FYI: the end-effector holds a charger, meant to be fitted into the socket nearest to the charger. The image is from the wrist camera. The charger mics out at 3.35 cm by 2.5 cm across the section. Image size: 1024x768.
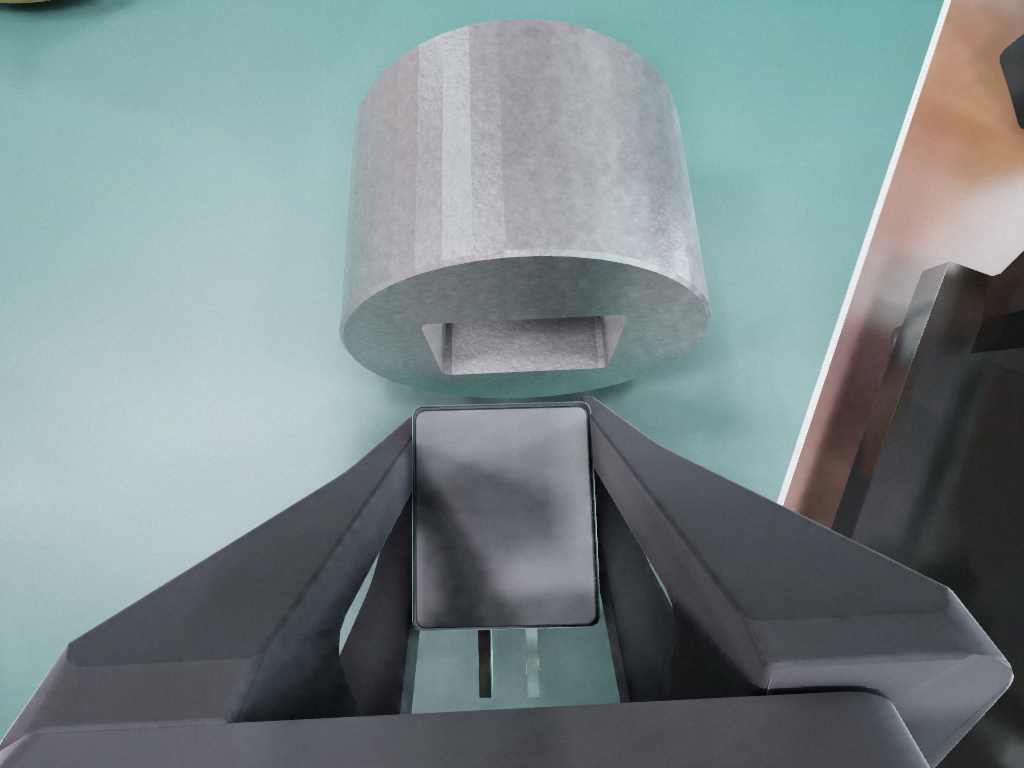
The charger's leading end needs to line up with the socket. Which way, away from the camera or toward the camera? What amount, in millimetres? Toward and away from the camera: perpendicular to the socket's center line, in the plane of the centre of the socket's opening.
13.6 mm toward
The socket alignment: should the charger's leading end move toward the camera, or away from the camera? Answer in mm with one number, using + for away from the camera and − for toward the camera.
-13.6
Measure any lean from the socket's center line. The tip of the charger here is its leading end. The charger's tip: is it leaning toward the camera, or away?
toward
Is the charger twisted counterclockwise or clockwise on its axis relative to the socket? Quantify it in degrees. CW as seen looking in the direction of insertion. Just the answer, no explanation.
1 deg clockwise
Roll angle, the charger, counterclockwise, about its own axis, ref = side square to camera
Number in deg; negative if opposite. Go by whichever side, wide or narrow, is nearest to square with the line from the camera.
1
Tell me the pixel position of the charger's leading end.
[502, 408]
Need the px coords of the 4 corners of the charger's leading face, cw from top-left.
[410, 405], [591, 400], [576, 411], [431, 415]
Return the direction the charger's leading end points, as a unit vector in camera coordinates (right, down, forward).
[-0.03, -0.99, 0.14]
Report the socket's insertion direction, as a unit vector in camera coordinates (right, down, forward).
[-0.04, -0.95, 0.31]
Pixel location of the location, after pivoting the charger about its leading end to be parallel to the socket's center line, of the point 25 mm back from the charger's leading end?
[506, 534]
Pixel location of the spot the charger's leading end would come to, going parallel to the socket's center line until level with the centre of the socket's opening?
[501, 373]
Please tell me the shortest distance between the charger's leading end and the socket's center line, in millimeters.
14.4
